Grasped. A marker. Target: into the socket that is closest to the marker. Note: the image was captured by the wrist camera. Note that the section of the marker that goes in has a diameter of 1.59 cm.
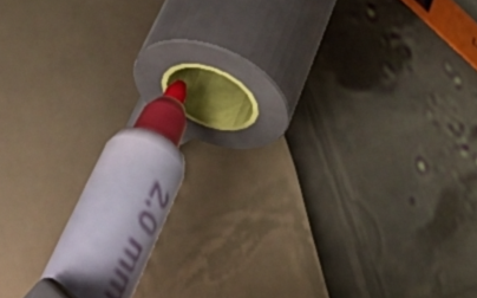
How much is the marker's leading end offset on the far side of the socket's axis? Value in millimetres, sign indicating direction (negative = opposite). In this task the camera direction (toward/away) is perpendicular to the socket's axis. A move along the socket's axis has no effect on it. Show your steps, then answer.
Leading end at [181, 81], socket at [209, 97]
Gap along the axis ≈ 1.6 mm
Pushed straight in, it lands at [184, 75]
Its miss has a component of 9.6 px to the near side
Scale that way ≈ 2.81 px/mm
Offset = 9.6 / 2.81 = 3.4 mm
Answer: -3.4

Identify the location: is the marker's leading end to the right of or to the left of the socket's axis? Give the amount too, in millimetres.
6.4 mm left

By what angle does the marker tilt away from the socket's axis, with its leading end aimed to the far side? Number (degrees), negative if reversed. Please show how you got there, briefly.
Leading end at [181, 81]
30 mm back along its center line: [124, 206]
If it were straight, that would be at [124, 204]
The difference has a component of 1.8 px to the far side
At about 2.54 px/mm, that's 1.8 / 2.54 = 0.7 mm
Its tail end leans asin(0.7 / 30) = 1° that way, so its leading end points to the near side
Answer: -1
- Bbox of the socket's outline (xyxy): [167, 67, 252, 126]
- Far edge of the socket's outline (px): [198, 120]
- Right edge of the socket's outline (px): [251, 117]
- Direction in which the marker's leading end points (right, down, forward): [0.39, -0.73, 0.56]
